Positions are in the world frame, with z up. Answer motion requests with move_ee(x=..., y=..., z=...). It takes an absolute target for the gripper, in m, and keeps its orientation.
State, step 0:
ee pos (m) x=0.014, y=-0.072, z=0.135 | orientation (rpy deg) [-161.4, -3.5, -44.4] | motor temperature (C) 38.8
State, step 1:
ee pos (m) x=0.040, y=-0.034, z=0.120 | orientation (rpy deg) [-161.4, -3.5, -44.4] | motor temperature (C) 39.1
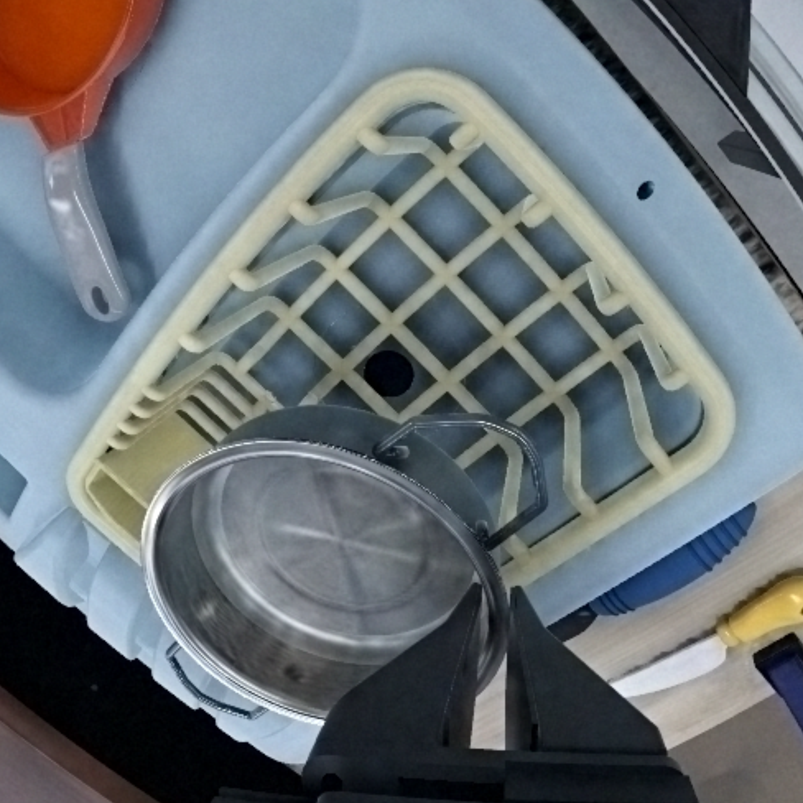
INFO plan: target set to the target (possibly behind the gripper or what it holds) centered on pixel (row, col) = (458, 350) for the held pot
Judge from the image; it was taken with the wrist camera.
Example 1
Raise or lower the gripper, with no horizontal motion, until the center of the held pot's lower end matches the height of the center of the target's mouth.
move_ee(x=0.040, y=-0.034, z=0.111)
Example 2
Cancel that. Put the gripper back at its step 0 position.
move_ee(x=0.014, y=-0.072, z=0.135)
